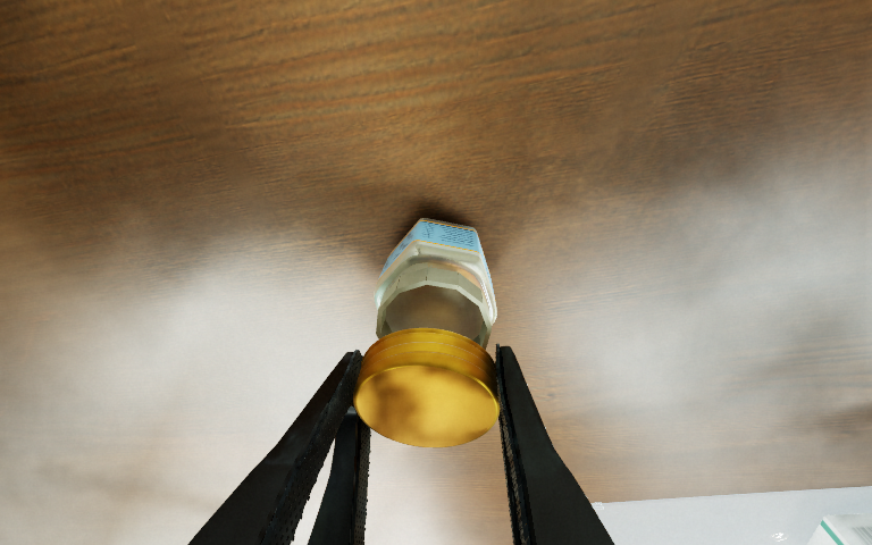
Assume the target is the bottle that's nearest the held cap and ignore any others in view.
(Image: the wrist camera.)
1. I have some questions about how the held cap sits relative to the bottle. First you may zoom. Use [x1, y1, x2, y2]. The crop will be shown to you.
[290, 240, 540, 490]
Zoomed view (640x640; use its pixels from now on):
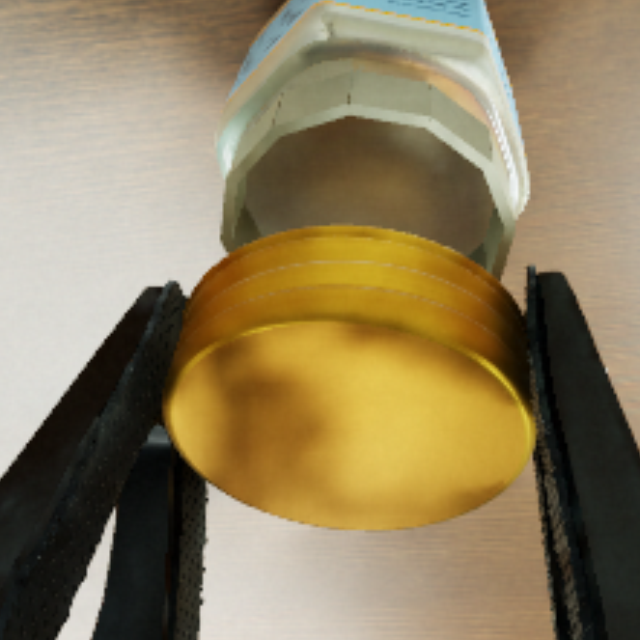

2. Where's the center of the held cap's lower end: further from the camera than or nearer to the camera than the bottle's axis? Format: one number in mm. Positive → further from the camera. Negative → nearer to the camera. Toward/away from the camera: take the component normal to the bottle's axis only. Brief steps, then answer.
Leading end at (355, 349), bottle at (365, 234)
Gap along the axis ≈ 6.9 mm
Pushed straight on, it lands at (359, 308)
Its miss has a component of 74.1 px further from the camera
Scale that way ≈ 6.36 px/mm
Offset = 74.1 / 6.36 = 11.7 mm
Answer: 11.7

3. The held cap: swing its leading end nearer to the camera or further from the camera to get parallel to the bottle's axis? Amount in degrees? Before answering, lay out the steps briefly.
If it were straight, the held cap would be seen about 46° from end-on
It's seen about 53° from end-on
Its tail end leans 53 - 46 = 7° further from the camera, so its leading end points nearer to the camera
Answer: Further, 7°
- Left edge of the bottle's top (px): (218, 219)
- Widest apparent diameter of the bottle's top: 294 px
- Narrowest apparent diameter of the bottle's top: 234 px
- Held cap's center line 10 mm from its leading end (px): (348, 426)
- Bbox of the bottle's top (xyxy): [221, 105, 514, 342]
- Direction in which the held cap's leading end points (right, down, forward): [0.06, -0.56, 0.82]
